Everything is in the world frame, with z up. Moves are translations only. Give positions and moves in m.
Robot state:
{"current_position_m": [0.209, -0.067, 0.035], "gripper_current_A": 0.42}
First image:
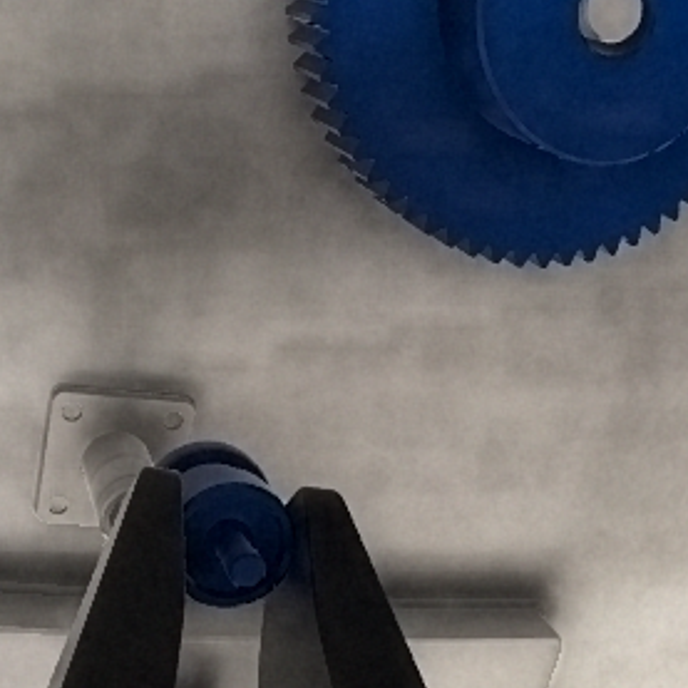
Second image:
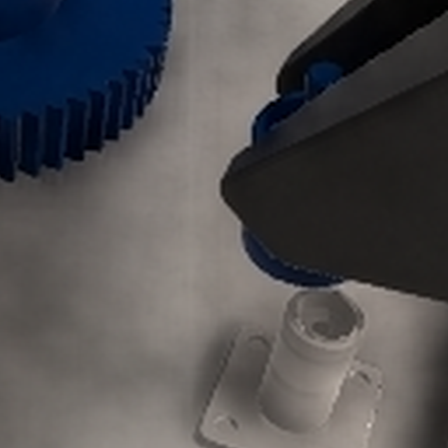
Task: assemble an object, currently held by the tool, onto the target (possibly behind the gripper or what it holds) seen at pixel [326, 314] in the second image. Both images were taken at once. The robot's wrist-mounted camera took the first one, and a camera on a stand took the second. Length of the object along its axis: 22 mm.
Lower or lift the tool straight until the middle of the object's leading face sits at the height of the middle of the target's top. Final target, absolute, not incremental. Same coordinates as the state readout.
[0.209, -0.067, 0.032]

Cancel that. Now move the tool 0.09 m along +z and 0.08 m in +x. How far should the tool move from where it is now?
[0.080, 0.000, 0.090]
